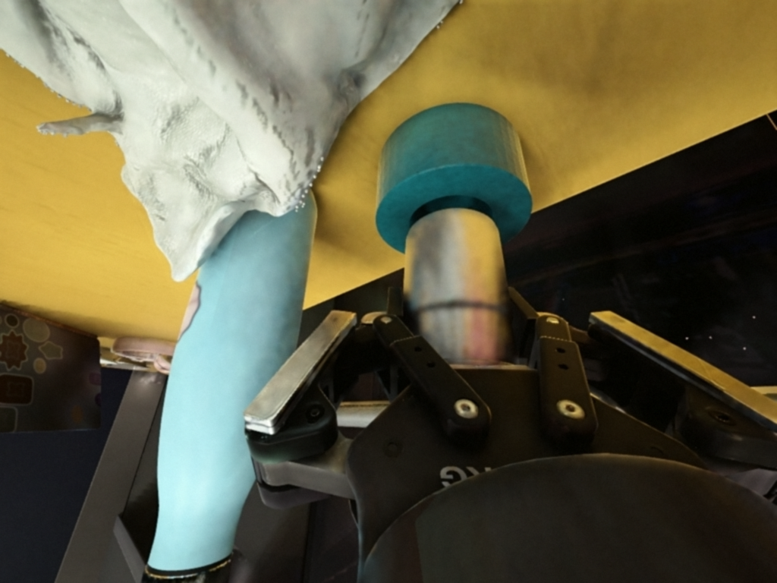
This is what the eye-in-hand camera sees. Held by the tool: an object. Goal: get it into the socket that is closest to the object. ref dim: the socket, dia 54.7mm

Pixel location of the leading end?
(450, 234)

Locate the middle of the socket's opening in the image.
(450, 224)

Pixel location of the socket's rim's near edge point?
(448, 195)

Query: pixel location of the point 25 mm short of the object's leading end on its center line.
(452, 271)

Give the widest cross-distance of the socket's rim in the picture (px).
85

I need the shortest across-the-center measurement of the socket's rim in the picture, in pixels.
50

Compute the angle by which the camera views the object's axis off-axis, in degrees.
53

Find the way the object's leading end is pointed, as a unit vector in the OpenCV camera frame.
[0.05, -0.89, 0.45]

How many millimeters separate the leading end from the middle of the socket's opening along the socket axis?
18 mm

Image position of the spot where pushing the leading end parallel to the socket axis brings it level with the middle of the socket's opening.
(449, 210)

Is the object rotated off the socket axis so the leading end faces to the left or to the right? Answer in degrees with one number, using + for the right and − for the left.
1

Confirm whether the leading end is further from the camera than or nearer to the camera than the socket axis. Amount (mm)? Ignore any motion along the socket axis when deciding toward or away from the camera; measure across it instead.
14 mm nearer

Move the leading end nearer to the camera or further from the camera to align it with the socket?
Further

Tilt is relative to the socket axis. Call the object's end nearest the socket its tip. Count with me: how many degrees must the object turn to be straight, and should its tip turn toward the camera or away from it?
3 degrees, toward the camera.

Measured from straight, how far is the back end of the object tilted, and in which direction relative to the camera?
3°, toward the camera
